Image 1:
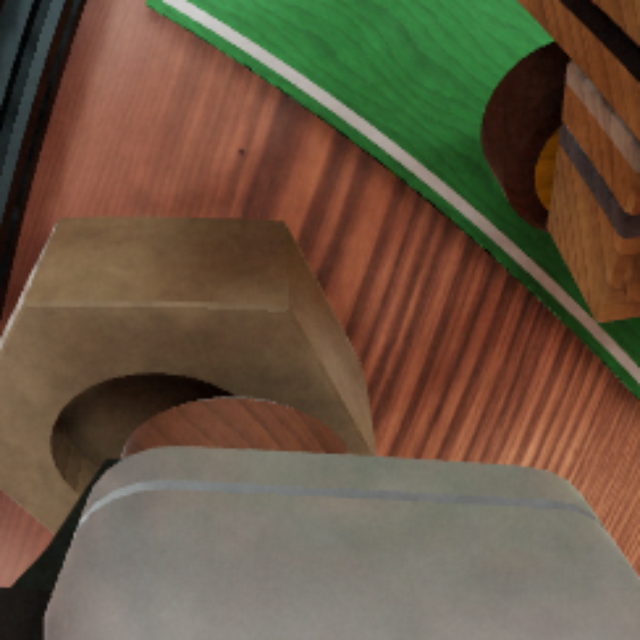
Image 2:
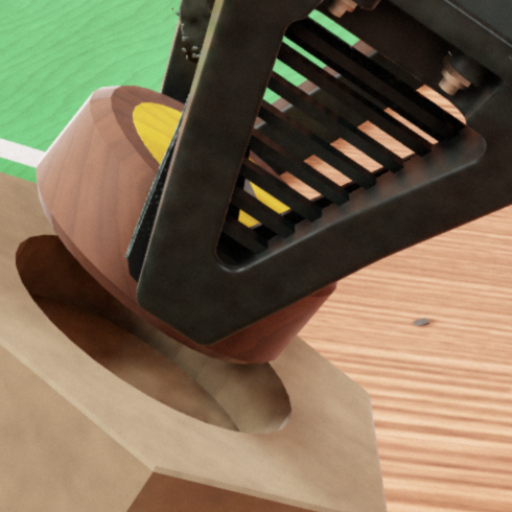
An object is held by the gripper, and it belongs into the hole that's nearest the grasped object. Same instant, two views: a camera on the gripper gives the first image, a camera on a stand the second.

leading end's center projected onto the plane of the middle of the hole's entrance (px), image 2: [141, 283]
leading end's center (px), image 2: [151, 267]
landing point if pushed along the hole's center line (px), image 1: [237, 453]
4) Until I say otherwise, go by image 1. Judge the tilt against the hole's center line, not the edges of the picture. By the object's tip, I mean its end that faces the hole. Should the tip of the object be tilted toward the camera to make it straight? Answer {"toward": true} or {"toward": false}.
{"toward": false}
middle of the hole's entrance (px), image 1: [162, 458]
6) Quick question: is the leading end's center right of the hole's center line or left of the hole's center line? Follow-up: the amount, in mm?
17.3 mm right
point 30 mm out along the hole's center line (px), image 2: [251, 185]
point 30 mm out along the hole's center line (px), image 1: [150, 567]
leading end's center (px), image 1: [237, 464]
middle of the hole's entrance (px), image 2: [154, 332]
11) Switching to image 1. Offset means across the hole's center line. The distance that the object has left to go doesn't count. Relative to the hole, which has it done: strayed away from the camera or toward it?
toward
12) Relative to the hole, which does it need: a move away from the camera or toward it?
away
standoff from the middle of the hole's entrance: 3.4 mm
